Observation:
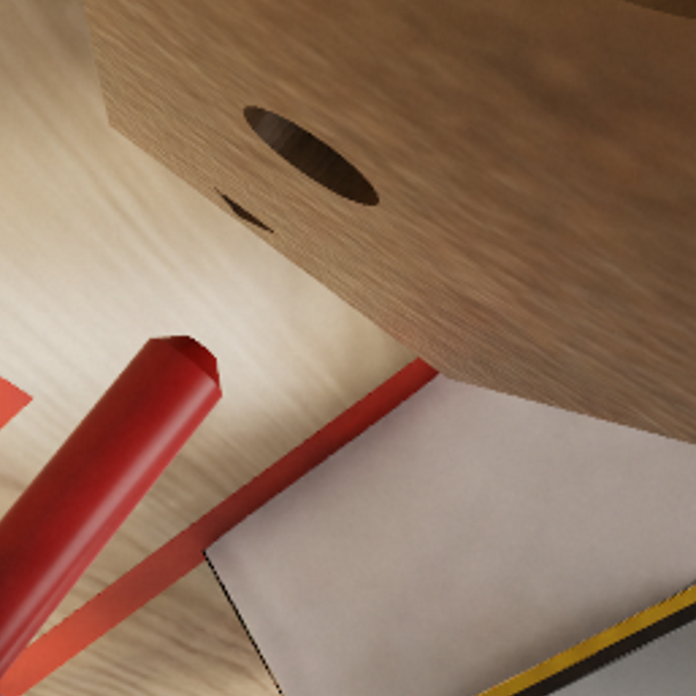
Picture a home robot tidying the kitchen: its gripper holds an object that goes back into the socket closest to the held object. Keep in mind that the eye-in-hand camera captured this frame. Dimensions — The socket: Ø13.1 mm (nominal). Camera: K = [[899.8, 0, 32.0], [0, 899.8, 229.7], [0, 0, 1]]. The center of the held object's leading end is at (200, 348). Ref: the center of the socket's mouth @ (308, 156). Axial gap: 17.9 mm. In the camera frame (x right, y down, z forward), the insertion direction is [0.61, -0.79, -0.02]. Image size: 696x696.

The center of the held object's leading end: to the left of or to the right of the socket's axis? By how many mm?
2.7 mm right
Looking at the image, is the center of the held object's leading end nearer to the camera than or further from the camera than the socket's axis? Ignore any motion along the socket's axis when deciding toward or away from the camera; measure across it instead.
Further
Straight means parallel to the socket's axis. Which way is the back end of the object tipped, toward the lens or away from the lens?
Toward the lens
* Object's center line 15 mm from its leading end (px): (91, 483)
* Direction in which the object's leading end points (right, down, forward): [0.65, -0.73, 0.21]
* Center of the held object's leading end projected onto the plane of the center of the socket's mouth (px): (326, 188)
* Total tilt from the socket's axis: 14 degrees
